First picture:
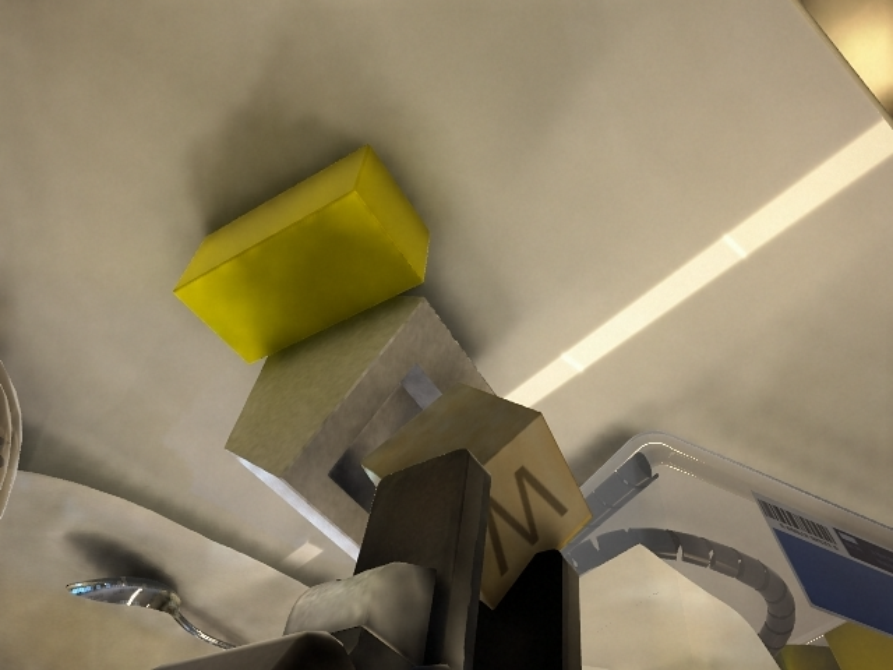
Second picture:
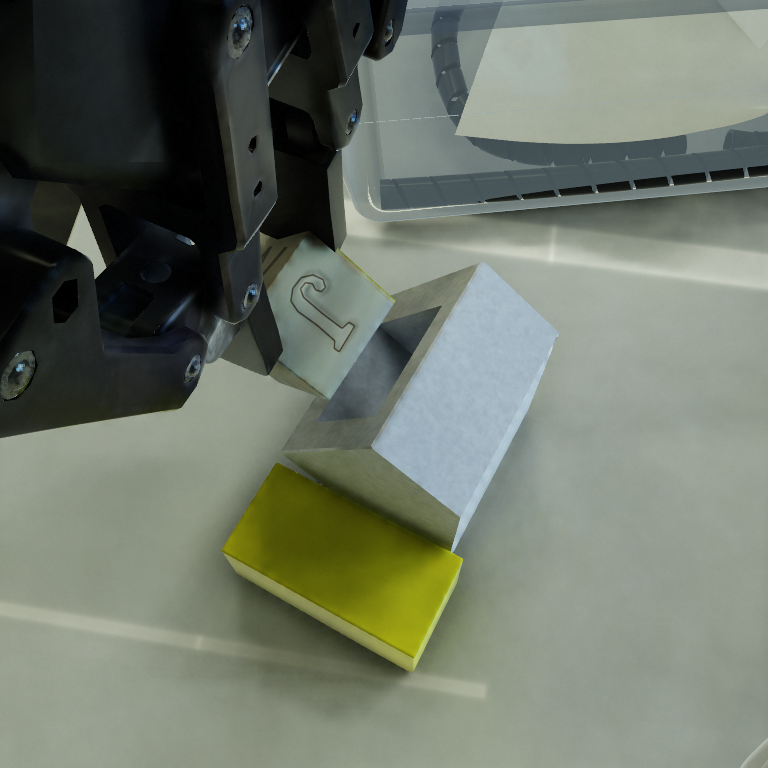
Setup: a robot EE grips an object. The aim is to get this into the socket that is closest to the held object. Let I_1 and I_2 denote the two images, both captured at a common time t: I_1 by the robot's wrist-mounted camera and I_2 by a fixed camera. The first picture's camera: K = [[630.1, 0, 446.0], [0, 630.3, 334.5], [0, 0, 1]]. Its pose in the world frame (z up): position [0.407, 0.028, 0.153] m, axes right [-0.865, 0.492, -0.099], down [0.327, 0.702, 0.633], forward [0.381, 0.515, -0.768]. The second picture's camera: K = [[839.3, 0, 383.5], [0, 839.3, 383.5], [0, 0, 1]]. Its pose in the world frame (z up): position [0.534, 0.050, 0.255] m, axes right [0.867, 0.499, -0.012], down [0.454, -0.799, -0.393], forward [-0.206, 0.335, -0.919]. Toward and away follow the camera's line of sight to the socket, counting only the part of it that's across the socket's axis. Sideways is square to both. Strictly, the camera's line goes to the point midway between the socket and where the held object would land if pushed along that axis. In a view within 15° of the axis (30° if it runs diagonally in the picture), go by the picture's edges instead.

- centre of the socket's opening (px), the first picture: (413, 458)
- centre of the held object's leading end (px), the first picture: (439, 467)
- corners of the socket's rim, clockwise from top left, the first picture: (415, 360), (483, 445), (411, 553), (327, 474)
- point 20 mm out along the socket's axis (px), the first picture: (467, 478)
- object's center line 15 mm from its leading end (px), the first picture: (475, 491)
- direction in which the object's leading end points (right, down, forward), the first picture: [-0.53, -0.17, 0.83]
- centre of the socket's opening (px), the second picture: (376, 366)
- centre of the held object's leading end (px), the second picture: (335, 343)
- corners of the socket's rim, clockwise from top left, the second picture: (377, 324), (443, 303), (375, 416), (314, 423)
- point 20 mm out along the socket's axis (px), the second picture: (320, 319)
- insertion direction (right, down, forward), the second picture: [0.72, 0.60, 0.35]
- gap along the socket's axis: 13 mm
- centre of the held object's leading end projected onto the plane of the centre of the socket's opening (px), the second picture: (372, 374)
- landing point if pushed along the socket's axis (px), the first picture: (404, 454)
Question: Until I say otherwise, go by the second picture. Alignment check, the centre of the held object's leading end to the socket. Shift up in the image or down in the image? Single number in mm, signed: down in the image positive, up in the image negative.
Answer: -2
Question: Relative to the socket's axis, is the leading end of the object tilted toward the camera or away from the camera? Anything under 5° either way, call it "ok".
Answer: away
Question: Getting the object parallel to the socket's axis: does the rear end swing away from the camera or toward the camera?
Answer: away
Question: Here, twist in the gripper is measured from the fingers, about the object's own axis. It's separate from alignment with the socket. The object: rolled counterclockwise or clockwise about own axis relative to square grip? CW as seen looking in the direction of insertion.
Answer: clockwise
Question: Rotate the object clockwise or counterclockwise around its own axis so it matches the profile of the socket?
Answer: counterclockwise
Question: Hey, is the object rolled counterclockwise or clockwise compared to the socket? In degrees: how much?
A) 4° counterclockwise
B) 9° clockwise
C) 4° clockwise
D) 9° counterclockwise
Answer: B
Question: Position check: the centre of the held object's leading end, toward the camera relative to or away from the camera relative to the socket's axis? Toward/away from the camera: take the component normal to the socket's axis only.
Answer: toward
